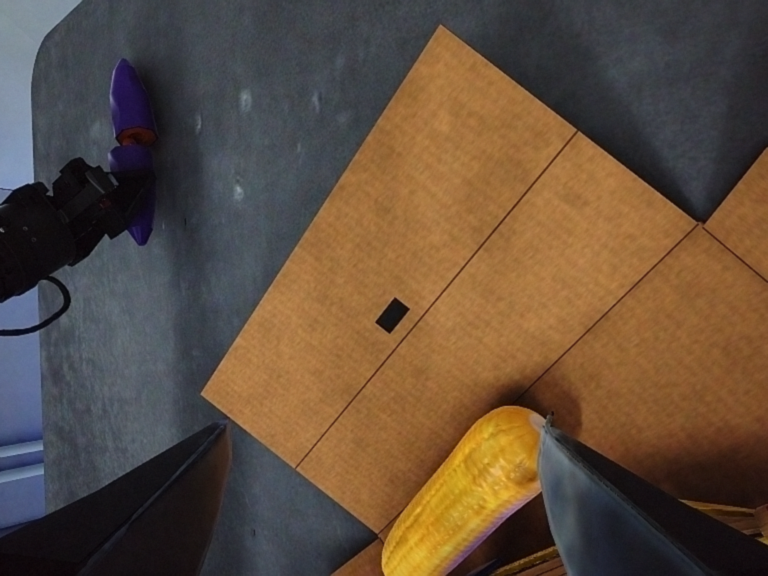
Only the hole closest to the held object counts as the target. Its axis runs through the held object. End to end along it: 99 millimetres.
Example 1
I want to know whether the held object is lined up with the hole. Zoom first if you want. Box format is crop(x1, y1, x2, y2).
crop(80, 110, 180, 210)
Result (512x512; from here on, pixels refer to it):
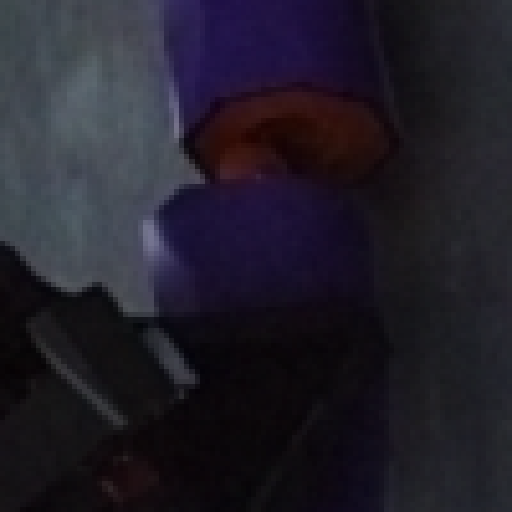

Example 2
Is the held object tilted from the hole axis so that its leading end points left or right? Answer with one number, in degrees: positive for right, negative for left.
+3.0

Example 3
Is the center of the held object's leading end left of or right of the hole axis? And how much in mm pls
Left, 6.8 mm

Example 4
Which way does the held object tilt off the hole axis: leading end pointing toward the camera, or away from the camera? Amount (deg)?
Toward, 4.5°

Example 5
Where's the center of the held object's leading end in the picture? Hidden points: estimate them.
[249, 146]

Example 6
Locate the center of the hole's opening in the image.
[292, 143]

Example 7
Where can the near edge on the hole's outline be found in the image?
[287, 115]

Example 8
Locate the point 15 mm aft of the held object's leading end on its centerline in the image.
[259, 225]

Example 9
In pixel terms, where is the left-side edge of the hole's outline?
[240, 148]

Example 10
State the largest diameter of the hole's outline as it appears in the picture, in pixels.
103 px

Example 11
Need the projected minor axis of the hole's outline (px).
55 px

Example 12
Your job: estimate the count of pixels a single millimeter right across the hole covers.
6.2

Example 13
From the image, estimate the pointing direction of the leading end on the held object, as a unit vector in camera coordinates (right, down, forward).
[-0.20, -0.95, 0.21]

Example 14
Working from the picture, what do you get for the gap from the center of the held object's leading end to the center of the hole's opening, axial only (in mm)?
0.6 mm

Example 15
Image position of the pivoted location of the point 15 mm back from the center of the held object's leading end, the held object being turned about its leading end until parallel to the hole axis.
[264, 221]
